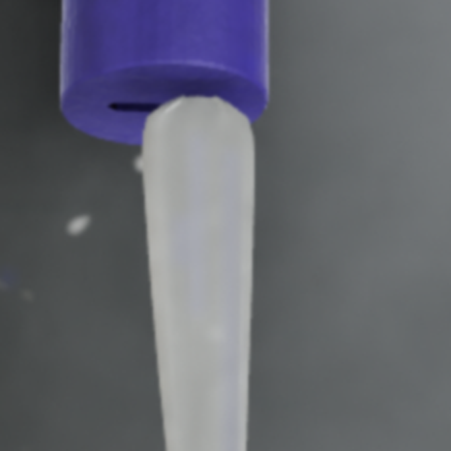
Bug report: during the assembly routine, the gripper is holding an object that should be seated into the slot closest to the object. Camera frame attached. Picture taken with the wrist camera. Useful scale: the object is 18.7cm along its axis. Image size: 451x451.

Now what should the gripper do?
Shift the object 5.0 mm left and 10.0 mm to the far side. Then guide it straight in.
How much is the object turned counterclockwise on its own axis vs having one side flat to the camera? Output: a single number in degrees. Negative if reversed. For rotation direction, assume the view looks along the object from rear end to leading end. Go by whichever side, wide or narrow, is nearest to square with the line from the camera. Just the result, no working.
-10.6
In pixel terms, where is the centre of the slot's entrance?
(162, 108)
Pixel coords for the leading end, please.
(197, 98)
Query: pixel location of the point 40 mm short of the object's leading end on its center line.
(203, 370)
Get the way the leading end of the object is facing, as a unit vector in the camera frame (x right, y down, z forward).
[0.01, -0.98, 0.19]
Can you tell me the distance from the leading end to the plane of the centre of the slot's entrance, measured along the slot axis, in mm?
2.9 mm
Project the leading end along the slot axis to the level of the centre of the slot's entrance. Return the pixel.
(197, 79)
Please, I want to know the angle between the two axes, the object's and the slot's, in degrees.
2.1 degrees
